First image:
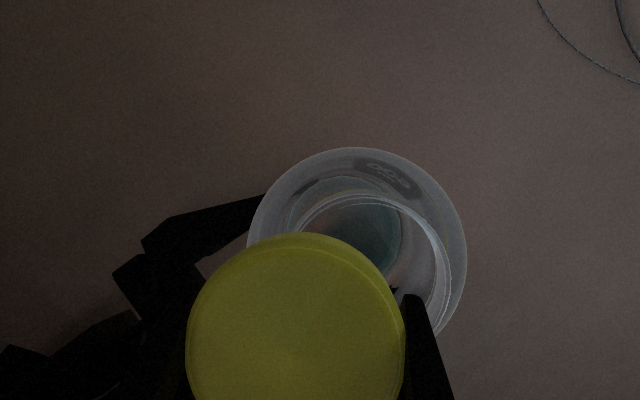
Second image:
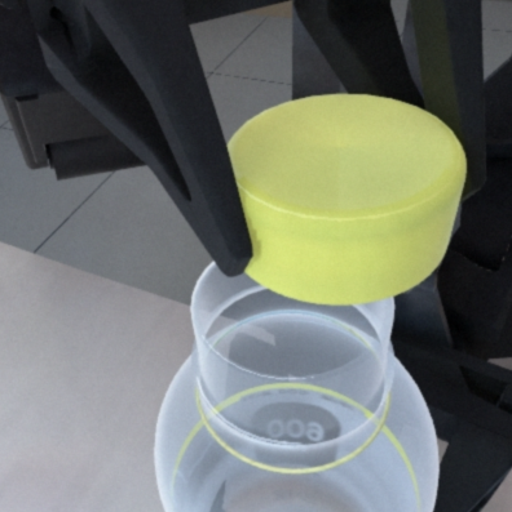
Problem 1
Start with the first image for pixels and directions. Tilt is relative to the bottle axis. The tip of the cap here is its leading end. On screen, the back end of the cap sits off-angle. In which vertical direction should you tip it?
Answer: Up
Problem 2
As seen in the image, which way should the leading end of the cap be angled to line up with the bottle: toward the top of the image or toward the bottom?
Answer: bottom
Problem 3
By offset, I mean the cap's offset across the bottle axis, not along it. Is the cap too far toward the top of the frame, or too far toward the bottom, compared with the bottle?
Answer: Too far toward the bottom
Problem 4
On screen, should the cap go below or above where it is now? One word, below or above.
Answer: above
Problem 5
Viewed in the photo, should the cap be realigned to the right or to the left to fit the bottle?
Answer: Right
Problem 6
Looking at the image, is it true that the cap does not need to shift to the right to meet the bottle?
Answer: No
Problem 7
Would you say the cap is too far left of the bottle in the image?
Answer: Yes
